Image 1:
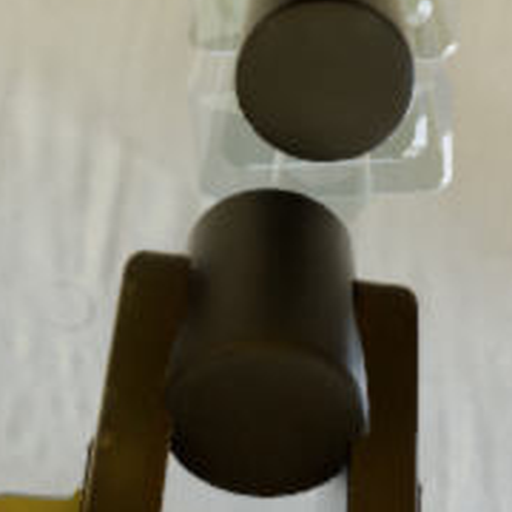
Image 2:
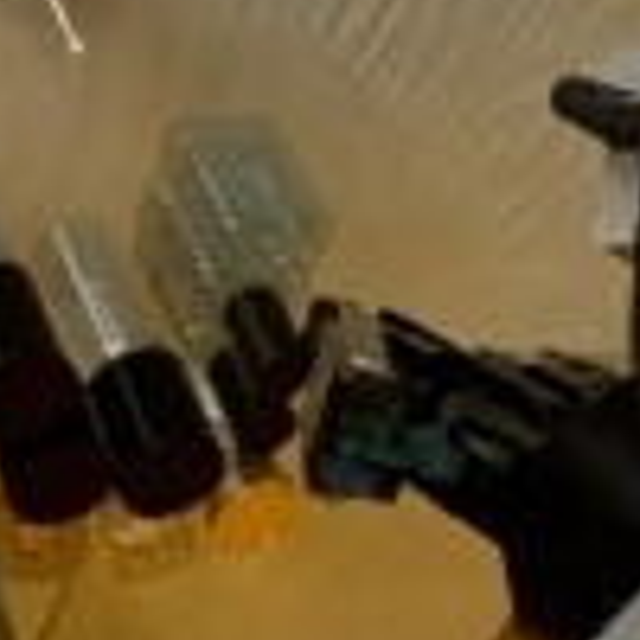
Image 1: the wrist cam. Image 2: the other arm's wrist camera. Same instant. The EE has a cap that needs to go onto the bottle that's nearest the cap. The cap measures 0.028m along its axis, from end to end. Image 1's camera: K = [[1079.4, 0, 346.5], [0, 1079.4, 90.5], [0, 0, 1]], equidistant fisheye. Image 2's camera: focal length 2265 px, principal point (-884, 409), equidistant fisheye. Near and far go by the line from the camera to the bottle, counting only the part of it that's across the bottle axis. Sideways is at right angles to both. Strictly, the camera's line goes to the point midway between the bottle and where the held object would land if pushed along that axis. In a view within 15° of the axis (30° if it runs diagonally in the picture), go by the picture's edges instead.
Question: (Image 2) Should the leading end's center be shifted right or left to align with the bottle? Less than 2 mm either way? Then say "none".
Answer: left
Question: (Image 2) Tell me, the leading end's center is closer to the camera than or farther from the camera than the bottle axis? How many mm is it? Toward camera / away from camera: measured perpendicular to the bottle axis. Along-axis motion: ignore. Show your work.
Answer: Image 2: leading end at (332, 327), bottle at (291, 278)
Image 1: leading end at (270, 263), bottle at (322, 188)
Let g be the gap along the axis, d the offset away from image 2's camera, and s the offset to the right in image 2
s ≈ 3.7 mm
In image 2 it looks 16.9 mm out along the axis: 0.74 g + 0.67 d = 16.9
In image 1 it looks 8.3 mm out along the axis: 0.5 g - 0.65 d + 0.57 s = 8.3
Solving: g = 18.5 mm, d = 4.7 mm
=> 4.7 mm farther
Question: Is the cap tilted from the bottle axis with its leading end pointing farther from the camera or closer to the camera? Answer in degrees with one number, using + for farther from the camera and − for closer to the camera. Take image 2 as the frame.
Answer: 0
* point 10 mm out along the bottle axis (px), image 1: (322, 230)
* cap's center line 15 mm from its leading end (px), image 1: (266, 345)
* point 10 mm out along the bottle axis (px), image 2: (304, 303)
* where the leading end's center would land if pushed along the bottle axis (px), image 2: (308, 282)
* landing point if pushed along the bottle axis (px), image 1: (275, 181)
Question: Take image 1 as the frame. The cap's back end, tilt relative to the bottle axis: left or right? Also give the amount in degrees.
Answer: 1° right
